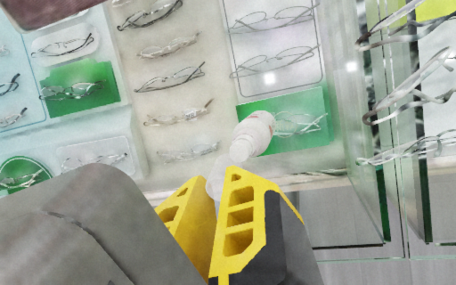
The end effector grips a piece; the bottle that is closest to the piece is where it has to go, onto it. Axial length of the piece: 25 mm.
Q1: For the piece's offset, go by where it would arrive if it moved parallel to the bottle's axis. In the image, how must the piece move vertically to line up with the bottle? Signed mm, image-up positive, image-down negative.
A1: +5.8 mm
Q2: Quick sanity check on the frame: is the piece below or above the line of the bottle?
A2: Below
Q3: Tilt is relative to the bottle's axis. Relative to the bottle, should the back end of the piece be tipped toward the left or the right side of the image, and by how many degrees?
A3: Toward the left side, 3 degrees
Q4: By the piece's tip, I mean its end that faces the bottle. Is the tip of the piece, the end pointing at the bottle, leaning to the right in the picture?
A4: No
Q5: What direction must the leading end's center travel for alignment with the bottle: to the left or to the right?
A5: right
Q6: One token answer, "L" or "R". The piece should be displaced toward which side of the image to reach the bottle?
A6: R
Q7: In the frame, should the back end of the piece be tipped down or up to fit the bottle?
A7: up
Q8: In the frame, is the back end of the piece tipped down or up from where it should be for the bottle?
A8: down
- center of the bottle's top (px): (238, 153)
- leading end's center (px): (228, 165)
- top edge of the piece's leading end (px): (228, 153)
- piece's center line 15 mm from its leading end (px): (223, 179)
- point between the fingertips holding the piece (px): (217, 175)
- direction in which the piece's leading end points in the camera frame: [0.18, -0.42, 0.89]
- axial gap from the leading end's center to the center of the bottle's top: 8.0 mm
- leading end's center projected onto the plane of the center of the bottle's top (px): (231, 162)
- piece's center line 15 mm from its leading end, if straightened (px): (222, 174)
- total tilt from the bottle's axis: 13 degrees
